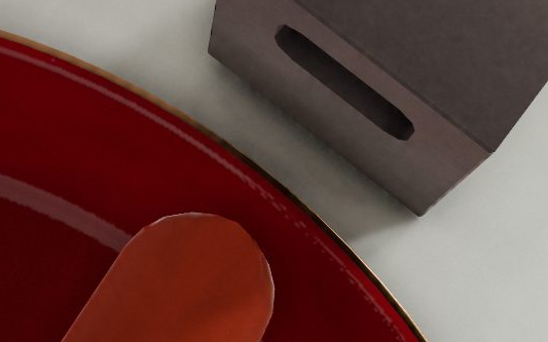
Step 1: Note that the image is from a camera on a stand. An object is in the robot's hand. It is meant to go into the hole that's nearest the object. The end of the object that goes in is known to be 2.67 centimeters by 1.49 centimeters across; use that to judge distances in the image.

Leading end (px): (236, 229)
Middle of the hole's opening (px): (343, 83)
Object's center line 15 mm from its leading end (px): (185, 306)
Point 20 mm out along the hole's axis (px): (270, 174)
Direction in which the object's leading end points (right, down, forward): [0.52, -0.79, 0.32]
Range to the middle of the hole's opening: 26.8 cm
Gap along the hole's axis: 30 mm
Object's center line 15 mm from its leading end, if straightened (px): (179, 301)
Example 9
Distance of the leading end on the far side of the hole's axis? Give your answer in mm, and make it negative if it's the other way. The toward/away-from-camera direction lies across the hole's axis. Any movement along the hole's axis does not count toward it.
+4
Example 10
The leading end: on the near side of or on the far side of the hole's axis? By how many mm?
Far side, 4 mm
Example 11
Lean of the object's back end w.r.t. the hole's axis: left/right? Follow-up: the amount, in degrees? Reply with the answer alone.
Right, 4°
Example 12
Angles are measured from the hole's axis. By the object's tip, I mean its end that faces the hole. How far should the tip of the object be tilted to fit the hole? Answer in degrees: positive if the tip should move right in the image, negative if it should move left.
+4°
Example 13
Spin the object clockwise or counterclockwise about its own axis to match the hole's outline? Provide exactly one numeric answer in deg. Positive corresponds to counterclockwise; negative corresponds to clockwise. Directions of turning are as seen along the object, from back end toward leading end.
-2
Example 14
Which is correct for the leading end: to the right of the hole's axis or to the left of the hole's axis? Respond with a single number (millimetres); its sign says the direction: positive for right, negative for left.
+1
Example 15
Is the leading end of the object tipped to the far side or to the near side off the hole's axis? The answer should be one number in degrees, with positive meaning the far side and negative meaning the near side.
-1
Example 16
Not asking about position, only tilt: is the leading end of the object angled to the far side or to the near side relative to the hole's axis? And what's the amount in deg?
Near side, 1°
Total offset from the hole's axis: 5 mm
